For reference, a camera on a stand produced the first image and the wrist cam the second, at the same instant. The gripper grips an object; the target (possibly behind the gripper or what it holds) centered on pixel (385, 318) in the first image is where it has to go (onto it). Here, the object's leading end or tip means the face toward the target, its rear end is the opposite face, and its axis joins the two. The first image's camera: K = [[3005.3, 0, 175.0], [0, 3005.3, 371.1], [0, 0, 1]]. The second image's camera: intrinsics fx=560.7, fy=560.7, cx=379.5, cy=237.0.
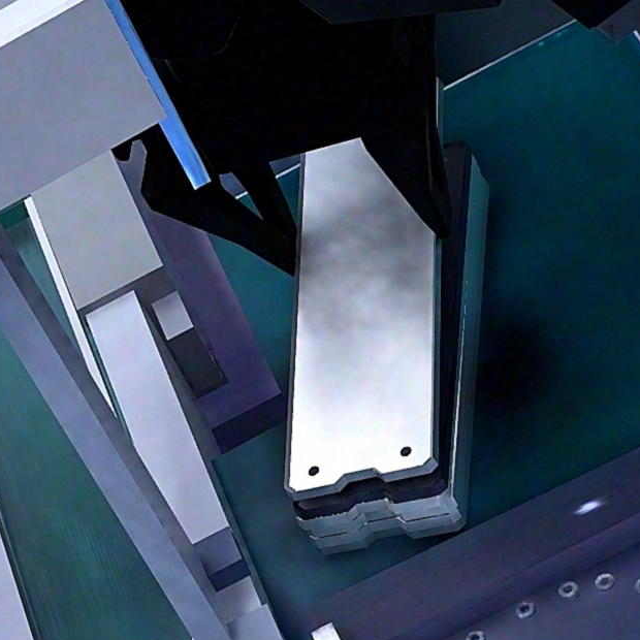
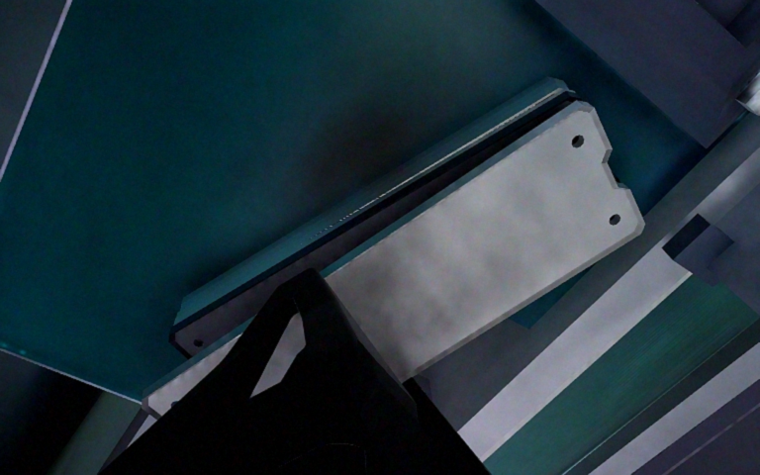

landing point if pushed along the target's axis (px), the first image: [387, 318]
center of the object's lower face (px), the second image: [392, 307]
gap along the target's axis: 17.9 mm
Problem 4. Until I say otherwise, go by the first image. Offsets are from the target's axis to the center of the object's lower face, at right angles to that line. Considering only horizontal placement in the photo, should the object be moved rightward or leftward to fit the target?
It should be moved leftward.
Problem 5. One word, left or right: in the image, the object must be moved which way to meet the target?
left
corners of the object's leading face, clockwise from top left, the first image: [307, 114], [443, 79], [438, 471], [288, 502]
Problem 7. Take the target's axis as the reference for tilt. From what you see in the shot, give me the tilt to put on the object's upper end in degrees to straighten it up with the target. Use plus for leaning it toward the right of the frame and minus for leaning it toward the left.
4.6°
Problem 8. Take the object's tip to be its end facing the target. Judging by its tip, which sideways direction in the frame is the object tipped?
Right
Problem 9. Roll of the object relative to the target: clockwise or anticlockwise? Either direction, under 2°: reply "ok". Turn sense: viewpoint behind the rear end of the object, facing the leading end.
ok
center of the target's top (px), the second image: [389, 278]
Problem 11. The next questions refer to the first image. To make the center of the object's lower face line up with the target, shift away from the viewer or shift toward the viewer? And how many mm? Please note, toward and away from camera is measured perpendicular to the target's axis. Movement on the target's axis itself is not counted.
away, 0.5 mm
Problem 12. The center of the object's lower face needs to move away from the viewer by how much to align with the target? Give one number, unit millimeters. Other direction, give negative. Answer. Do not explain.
0.5
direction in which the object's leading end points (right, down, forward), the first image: [0.43, 0.55, 0.71]
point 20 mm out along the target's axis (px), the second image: [393, 313]
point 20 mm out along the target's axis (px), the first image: [364, 278]
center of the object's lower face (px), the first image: [368, 282]
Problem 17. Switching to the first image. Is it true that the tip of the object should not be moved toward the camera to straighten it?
No
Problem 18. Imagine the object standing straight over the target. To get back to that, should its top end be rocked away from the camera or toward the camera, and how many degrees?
Away from the camera, 6.9 degrees.
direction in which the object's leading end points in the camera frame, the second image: [-0.18, -0.45, 0.87]
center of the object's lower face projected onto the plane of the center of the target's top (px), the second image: [389, 277]
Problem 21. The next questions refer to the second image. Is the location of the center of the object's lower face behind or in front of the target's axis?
in front
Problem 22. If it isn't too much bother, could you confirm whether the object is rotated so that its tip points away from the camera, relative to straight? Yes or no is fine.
Yes
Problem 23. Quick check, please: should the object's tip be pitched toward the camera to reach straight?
Yes
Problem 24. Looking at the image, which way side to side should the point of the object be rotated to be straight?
Right
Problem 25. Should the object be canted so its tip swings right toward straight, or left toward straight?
Right
